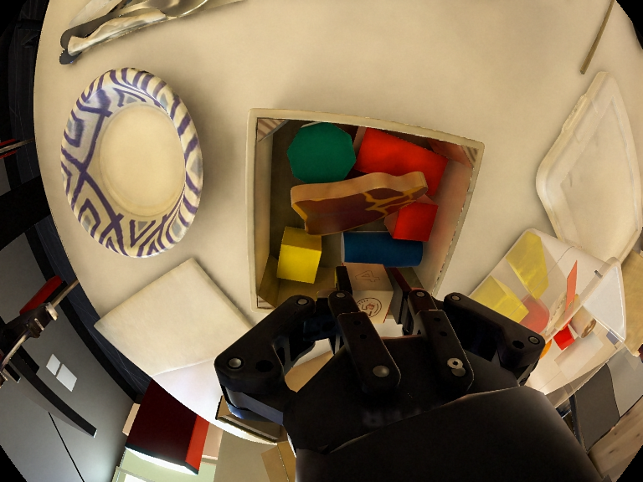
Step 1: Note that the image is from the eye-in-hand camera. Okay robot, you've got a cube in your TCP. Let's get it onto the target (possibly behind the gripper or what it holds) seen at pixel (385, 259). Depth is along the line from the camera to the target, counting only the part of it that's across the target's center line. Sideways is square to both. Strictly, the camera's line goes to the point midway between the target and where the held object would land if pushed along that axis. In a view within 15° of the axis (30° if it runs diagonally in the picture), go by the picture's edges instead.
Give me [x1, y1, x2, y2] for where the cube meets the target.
[220, 150, 480, 410]
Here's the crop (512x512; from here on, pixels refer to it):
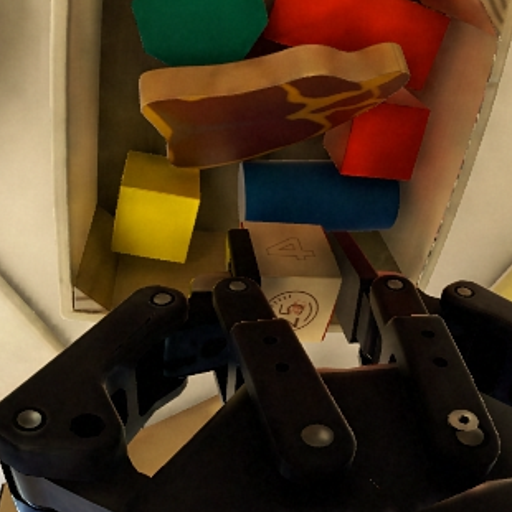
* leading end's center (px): [274, 255]
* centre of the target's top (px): [325, 215]
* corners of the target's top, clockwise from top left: [245, 204], [401, 201], [396, 225], [244, 230]
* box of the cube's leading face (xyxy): [228, 220, 322, 286]
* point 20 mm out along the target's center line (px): [338, 246]
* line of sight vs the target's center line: 35°
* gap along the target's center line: 13 mm
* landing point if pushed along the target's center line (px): [269, 235]
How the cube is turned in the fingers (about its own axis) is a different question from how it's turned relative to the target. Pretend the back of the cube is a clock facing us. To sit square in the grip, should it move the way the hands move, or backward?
It should move backward, 5°.
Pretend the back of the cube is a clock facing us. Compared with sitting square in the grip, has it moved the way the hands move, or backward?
It has moved the way the hands move, 5°.
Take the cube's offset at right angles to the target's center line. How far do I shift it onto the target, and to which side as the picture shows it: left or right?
22 mm to the right
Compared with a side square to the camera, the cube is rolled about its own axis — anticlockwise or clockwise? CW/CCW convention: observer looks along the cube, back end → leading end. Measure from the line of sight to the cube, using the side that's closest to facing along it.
clockwise
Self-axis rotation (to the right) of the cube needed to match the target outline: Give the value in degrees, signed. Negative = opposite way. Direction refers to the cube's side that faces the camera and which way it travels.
-6
